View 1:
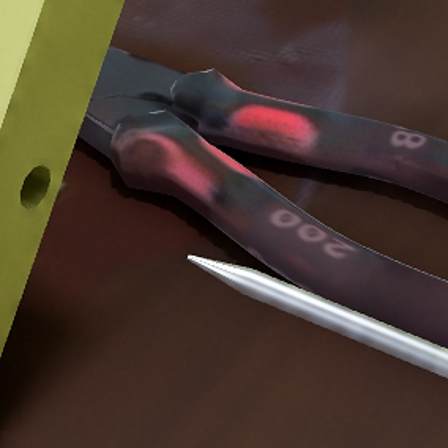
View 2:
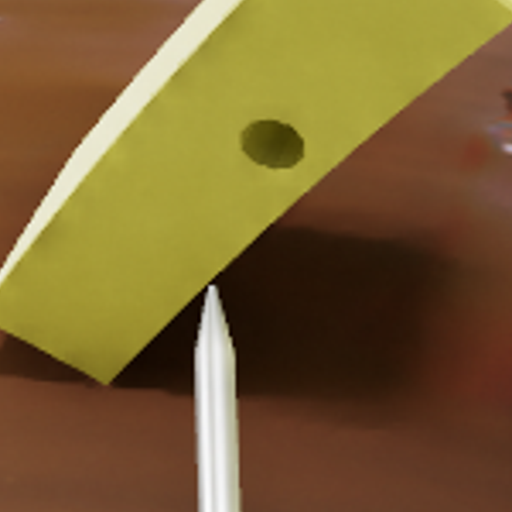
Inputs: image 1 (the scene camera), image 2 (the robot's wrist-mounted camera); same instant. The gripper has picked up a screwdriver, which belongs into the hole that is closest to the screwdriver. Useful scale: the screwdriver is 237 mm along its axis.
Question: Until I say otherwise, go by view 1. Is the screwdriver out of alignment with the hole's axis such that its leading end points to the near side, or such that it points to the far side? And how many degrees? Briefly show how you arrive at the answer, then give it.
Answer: If it were straight, the screwdriver would be seen about 67° from end-on
It's seen about 88° from end-on
Its back end leans 88 - 67 = 21° to the far side, so its leading end points to the near side
=> near side, 21°
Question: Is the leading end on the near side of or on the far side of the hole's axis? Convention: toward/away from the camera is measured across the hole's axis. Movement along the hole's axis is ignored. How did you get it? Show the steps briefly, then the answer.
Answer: View 1: leading end at (187, 256), hole at (35, 186)
View 2: leading end at (212, 286), hole at (272, 144)
Let g be the gap along the axis, d the offset away from view 1's camera, and s the offset downward in view 1
s ≈ 0.9 mm
In view 1 it looks 27.6 mm out along the axis: 0.85 g + 0.52 d = 27.6
In view 2 it looks 1.1 mm across the axis (right is positive): 0.91 d - 0.41 s = 1.1
Solving: g = 31.5 mm, d = 1.6 mm
=> far side
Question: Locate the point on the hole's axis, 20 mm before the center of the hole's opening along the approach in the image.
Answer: (129, 226)
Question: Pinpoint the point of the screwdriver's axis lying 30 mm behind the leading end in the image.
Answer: (352, 324)
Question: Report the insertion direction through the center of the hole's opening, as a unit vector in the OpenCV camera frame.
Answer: [-0.88, -0.33, 0.35]
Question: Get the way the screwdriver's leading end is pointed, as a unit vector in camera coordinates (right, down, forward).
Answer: [-0.92, -0.38, -0.01]
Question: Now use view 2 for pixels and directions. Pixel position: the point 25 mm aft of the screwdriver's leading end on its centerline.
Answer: (217, 457)
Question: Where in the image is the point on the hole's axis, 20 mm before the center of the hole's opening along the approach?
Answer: (232, 223)
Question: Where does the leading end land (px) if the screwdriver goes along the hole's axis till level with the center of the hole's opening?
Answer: (276, 155)
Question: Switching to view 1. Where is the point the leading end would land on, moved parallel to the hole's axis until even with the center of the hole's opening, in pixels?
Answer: (37, 193)
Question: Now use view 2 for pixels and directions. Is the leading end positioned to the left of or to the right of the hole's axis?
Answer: right
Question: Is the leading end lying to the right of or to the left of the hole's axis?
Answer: right
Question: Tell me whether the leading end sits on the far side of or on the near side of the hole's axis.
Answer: far side
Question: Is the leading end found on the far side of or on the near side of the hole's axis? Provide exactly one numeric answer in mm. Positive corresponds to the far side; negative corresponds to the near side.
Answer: 1.4
